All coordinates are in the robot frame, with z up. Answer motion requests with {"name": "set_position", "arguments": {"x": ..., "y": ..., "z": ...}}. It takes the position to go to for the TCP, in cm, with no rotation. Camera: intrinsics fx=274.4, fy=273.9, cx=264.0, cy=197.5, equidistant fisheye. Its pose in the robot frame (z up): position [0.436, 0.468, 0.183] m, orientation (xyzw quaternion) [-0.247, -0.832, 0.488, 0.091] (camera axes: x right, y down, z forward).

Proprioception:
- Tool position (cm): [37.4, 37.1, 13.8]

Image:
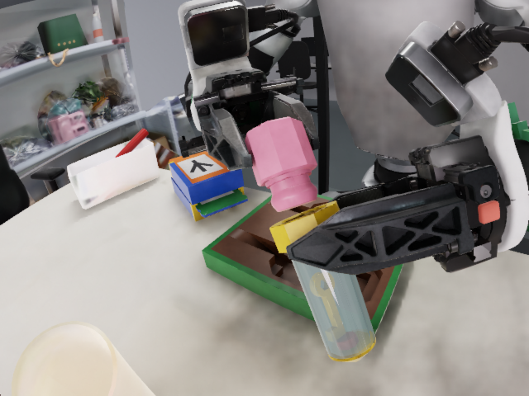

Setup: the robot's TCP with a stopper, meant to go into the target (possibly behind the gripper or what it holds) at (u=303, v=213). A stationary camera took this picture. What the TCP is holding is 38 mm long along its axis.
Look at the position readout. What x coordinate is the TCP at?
37.4
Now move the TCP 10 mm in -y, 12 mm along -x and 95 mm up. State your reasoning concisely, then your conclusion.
Now at [37.4, 37.1, 13.8]
Move by [-1.2, -1.0, 9.5]
x: 37.4 - 1.2 = 36.2
y: 37.1 - 1.0 = 36.1
z: 13.8 + 9.5 = 23.3
So: {"name": "set_position", "arguments": {"x": 36.2, "y": 36.1, "z": 23.3}}
